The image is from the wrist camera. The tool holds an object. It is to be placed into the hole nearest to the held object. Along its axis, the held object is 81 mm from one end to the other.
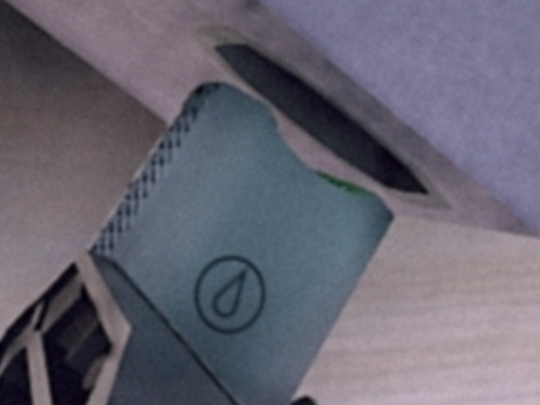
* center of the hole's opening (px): x=321, y=121
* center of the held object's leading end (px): x=294, y=152
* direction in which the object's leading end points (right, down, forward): [0.52, -0.84, 0.18]
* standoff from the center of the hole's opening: 4 mm
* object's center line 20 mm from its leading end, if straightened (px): x=186, y=318
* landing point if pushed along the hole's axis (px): x=314, y=121
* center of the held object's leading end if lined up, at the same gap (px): x=301, y=153
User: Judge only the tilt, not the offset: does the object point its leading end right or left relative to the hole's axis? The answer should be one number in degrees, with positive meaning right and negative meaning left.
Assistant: -2
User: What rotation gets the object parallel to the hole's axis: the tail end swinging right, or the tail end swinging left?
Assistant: left
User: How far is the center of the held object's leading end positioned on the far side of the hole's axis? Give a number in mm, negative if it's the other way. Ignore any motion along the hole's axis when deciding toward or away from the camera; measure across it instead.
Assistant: 2
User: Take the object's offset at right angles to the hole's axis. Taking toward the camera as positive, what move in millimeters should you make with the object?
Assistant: 2 mm
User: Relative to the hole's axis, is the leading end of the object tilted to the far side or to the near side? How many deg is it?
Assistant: far side, 5°
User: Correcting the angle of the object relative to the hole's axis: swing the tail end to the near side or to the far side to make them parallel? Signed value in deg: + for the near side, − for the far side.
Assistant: -5
